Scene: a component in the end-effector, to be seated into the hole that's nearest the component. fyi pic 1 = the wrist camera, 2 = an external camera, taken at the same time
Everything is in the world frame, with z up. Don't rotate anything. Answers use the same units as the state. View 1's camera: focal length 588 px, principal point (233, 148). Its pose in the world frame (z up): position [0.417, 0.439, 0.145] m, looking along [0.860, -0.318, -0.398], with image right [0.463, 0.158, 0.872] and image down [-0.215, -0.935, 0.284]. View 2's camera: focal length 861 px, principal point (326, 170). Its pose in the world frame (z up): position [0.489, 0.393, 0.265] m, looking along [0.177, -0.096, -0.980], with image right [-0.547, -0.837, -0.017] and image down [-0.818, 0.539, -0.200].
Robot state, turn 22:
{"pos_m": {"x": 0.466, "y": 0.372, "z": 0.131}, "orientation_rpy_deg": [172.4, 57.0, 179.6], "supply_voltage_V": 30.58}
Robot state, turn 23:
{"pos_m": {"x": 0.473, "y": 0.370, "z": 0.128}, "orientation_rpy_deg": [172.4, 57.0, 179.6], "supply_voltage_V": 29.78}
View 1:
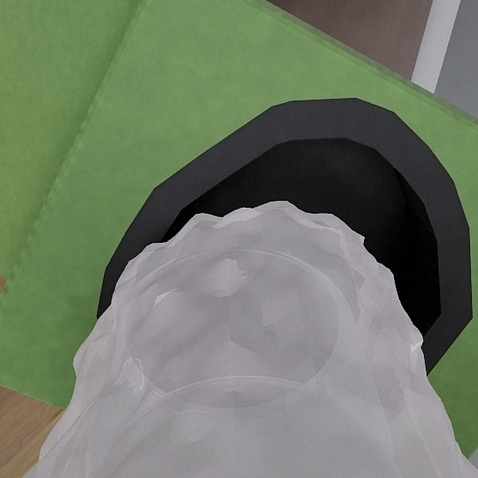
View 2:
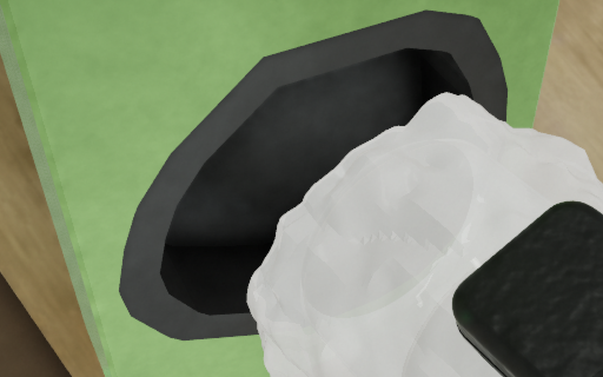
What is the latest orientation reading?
[172.4, 57.0, 179.6]
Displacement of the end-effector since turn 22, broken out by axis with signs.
{"x": 0.007, "y": -0.002, "z": -0.003}
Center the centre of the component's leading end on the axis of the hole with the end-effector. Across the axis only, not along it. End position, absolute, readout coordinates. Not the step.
{"x": 0.477, "y": 0.375, "z": 0.136}
